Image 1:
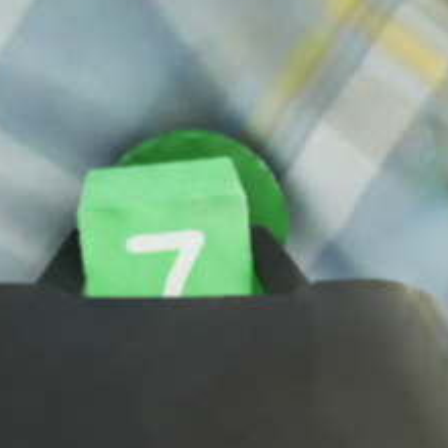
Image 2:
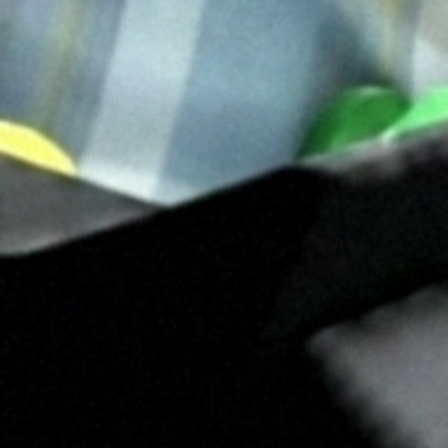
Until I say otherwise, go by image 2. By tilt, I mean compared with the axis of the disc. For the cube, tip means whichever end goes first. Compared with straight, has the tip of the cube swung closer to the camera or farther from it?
farther
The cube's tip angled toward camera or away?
away
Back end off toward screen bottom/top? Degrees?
Toward screen top, 4°
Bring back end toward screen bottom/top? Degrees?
Toward screen bottom, 4°
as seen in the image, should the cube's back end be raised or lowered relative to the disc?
it should be lowered.
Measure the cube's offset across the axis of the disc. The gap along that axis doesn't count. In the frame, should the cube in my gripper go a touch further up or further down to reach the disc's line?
down
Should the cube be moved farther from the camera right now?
Yes
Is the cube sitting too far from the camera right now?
No
